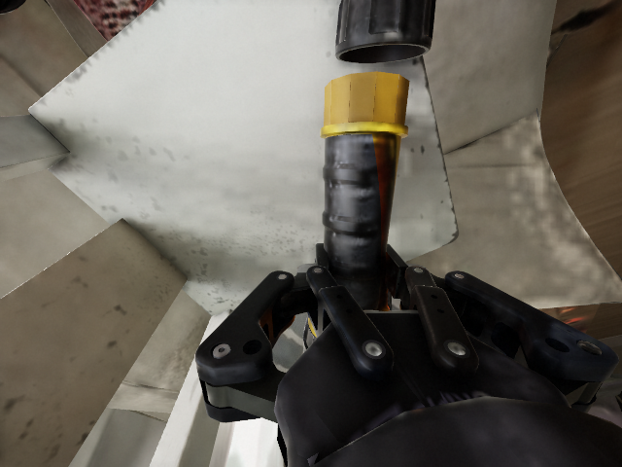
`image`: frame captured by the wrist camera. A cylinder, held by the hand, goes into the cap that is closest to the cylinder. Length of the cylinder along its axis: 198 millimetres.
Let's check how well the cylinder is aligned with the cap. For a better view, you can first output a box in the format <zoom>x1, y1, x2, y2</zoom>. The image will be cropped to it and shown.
<zoom>140, 0, 510, 370</zoom>
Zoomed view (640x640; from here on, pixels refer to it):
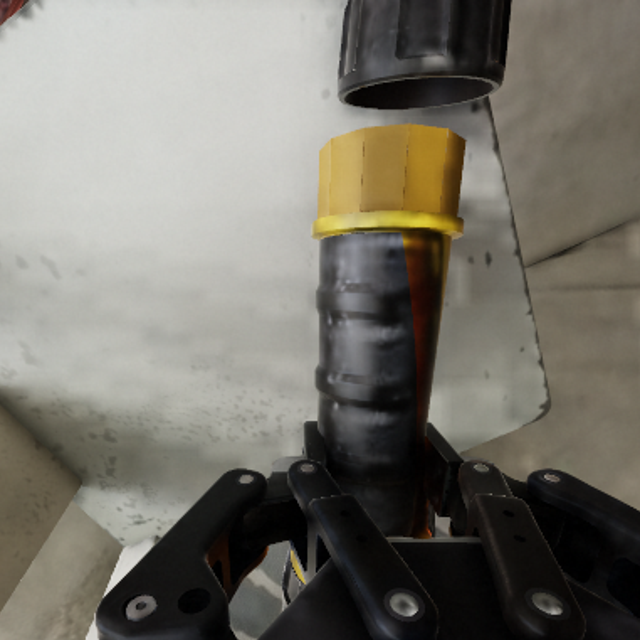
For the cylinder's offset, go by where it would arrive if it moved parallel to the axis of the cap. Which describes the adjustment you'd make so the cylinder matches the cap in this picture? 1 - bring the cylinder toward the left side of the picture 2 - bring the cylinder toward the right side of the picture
2
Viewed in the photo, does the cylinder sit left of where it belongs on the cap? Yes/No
Yes
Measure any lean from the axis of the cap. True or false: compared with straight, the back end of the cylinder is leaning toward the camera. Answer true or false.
true
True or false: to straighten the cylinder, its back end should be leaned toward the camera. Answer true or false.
false
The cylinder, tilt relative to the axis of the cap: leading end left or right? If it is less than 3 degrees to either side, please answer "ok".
ok
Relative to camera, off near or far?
Near
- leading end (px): (390, 151)
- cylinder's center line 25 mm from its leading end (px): (384, 234)
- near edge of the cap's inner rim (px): (418, 78)
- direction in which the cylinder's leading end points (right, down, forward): [0.01, -0.96, -0.28]
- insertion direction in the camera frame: [-0.02, -0.88, -0.47]
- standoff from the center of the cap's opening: 16.6 mm
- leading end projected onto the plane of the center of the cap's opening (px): (395, 87)
